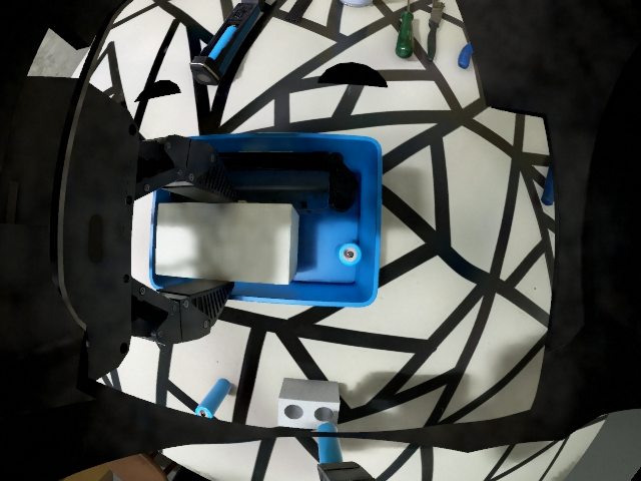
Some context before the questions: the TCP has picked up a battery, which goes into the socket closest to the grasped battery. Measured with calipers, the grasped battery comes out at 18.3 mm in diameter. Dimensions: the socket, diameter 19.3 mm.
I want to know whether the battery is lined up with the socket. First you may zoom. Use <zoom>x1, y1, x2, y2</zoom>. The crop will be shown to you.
<zoom>260, 371, 370, 481</zoom>
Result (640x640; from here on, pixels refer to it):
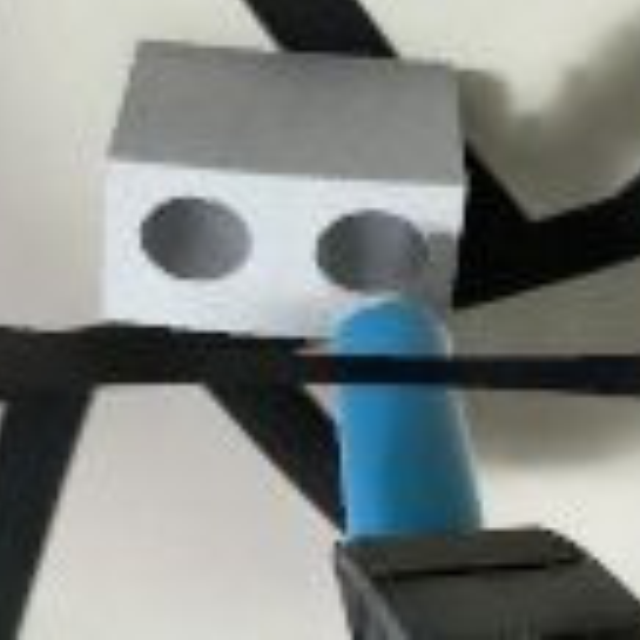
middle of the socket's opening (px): (370, 253)
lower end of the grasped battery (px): (390, 341)
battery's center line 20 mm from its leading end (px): (401, 420)
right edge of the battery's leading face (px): (448, 337)
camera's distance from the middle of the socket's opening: 29.0 cm
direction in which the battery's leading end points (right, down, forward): [-0.06, 0.01, 1.00]
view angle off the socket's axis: 36°
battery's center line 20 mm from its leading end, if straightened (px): (392, 420)
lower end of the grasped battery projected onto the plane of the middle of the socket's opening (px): (387, 253)
